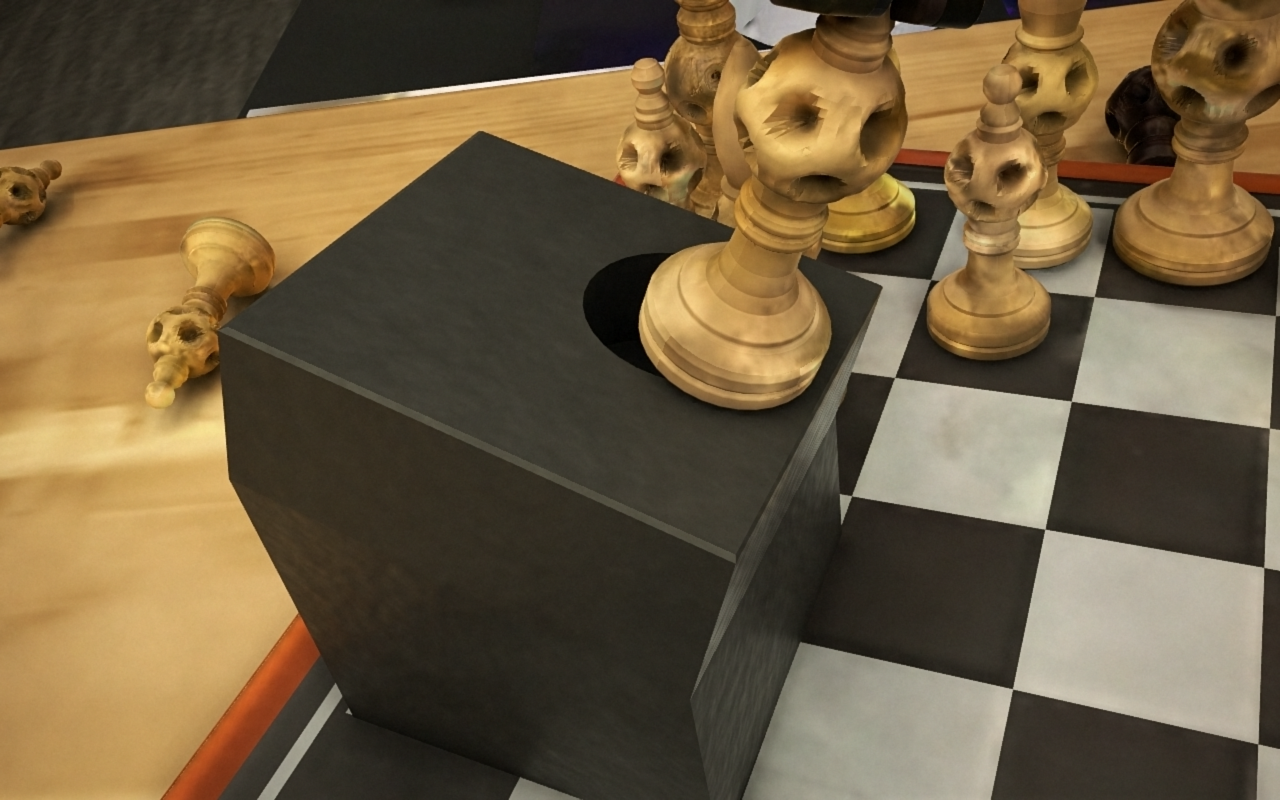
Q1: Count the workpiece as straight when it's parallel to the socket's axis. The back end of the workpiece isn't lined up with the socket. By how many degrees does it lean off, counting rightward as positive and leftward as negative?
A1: +4°
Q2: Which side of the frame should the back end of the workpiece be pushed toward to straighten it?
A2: Left
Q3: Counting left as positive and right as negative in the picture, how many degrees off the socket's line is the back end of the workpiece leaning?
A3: -4°
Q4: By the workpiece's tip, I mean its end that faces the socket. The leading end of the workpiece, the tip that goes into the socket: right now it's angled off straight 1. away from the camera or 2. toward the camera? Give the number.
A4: 1
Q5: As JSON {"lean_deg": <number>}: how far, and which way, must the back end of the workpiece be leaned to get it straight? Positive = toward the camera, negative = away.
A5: {"lean_deg": -8}
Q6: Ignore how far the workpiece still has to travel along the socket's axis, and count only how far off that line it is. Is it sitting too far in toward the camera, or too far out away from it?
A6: Too far in toward the camera
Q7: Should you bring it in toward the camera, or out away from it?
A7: Out away from it
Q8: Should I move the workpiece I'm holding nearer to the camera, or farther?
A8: I should move it farther.
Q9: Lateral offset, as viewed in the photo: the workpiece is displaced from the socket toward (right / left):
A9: Right
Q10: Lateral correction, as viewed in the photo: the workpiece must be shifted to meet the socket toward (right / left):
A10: Left
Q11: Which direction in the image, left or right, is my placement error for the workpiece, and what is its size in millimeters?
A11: Right, 6.9 mm
